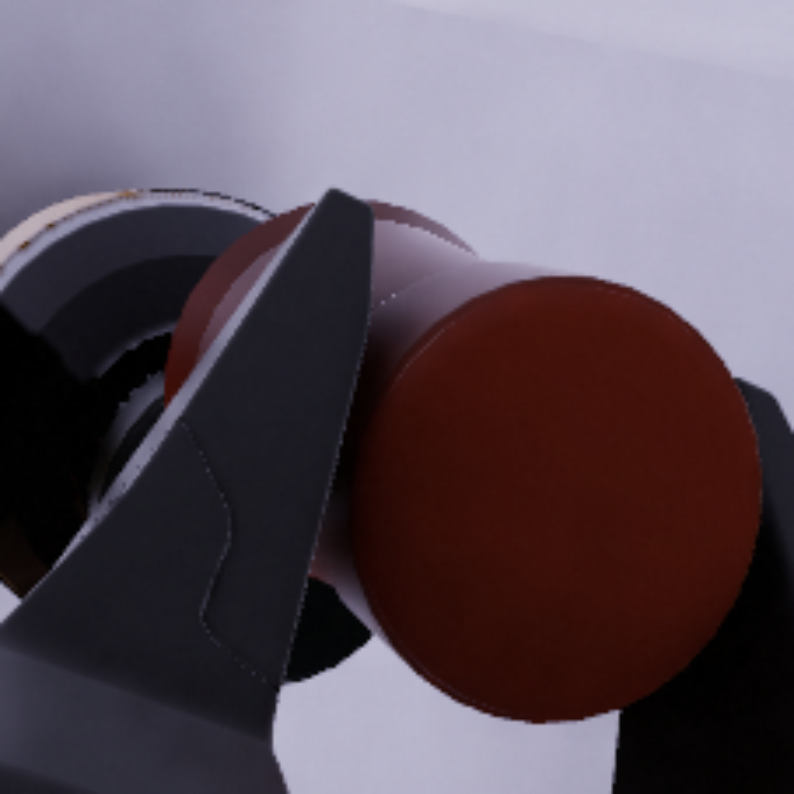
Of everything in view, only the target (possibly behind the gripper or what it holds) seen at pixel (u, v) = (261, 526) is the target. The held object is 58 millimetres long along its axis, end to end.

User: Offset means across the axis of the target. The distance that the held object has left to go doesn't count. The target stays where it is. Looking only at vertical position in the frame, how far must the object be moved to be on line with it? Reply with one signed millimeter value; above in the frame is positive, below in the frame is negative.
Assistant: -13.9 mm

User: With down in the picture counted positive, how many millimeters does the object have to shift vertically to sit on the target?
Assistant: 13.9 mm

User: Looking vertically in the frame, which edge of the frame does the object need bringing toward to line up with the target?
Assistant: The bottom edge

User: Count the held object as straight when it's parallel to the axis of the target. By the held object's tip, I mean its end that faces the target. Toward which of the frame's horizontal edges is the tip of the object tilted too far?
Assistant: Toward the top edge

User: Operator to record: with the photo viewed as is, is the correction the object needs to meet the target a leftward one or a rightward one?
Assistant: Leftward

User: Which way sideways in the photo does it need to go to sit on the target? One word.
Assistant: left

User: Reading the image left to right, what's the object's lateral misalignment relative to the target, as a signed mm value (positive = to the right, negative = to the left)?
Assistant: +8.8 mm

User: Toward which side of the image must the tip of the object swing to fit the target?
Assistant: Right

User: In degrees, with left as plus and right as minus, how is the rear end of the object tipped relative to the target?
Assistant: -5°

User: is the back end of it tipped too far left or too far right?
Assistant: right
